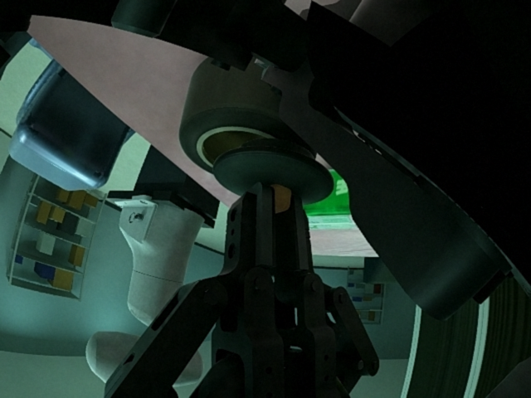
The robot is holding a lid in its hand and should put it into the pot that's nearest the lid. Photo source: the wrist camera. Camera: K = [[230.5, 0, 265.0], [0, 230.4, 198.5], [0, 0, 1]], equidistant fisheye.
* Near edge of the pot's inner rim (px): [246, 131]
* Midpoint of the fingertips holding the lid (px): [269, 209]
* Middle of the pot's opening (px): [244, 158]
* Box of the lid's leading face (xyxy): [236, 137, 316, 179]
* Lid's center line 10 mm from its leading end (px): [273, 178]
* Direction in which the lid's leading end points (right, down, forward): [0.16, -0.93, 0.34]
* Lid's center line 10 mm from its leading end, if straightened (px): [273, 178]
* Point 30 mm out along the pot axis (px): [234, 203]
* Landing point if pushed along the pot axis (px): [278, 145]
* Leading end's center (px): [275, 161]
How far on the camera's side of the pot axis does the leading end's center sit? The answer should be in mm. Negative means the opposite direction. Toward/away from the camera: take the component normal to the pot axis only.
19.1
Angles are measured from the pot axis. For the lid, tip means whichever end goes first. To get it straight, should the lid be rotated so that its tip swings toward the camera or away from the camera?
Away from the camera
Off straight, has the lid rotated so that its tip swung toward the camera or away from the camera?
Toward the camera
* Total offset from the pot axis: 26.1 mm
